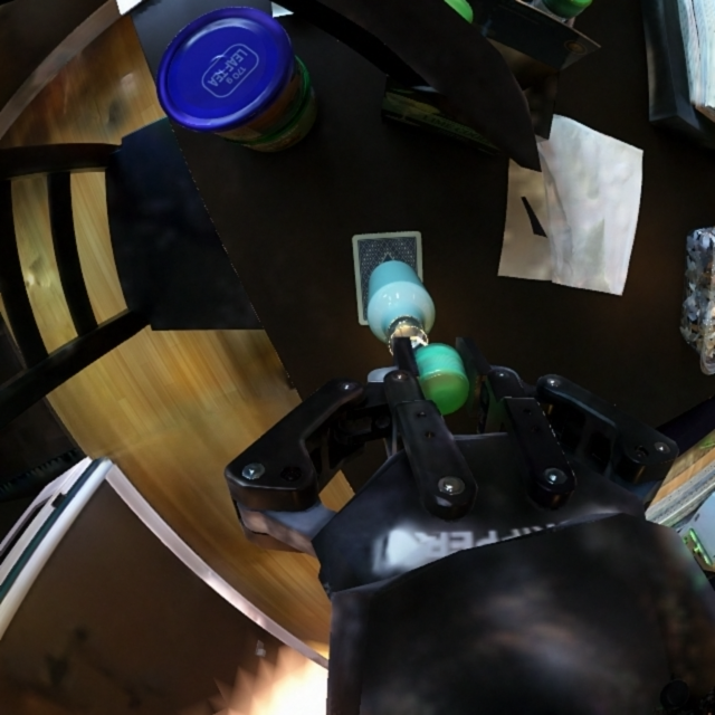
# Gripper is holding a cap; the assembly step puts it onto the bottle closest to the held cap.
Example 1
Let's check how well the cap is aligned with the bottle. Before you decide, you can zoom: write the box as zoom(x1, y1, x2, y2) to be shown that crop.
zoom(370, 300, 510, 440)
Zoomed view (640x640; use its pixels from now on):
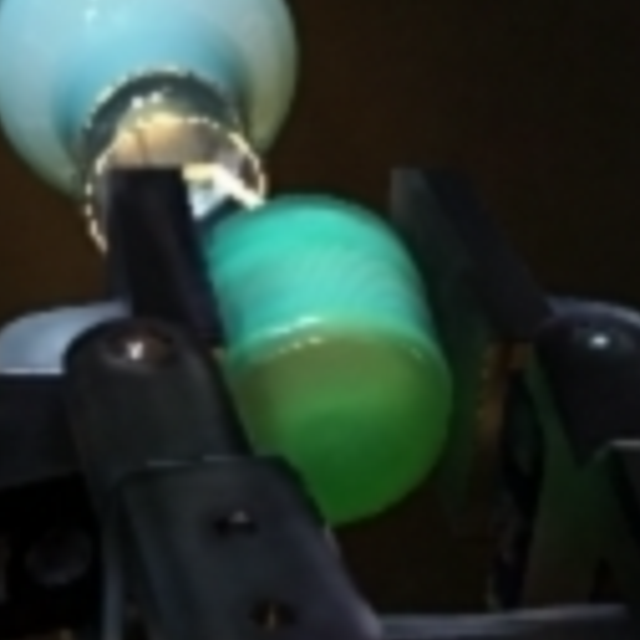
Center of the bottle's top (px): [187, 245]
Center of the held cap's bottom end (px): [293, 305]
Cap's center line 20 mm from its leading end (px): [327, 429]
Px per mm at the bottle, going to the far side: 7.9
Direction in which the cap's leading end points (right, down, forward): [0.02, -0.53, 0.85]
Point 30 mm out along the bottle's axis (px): [215, 368]
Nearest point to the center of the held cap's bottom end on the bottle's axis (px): [213, 355]
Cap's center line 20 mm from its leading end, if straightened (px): [327, 404]

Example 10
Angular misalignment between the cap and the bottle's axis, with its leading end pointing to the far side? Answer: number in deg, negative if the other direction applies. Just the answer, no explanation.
-7.5

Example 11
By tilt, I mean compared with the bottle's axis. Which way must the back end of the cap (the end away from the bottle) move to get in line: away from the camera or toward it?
Toward it

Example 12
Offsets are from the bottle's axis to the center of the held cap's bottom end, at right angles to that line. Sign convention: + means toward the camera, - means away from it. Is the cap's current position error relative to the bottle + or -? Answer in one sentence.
The error is +.

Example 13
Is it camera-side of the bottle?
Yes.

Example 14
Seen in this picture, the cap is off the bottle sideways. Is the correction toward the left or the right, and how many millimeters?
Toward the left, 9 mm

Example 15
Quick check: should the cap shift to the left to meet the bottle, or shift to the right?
It should shift to the left.
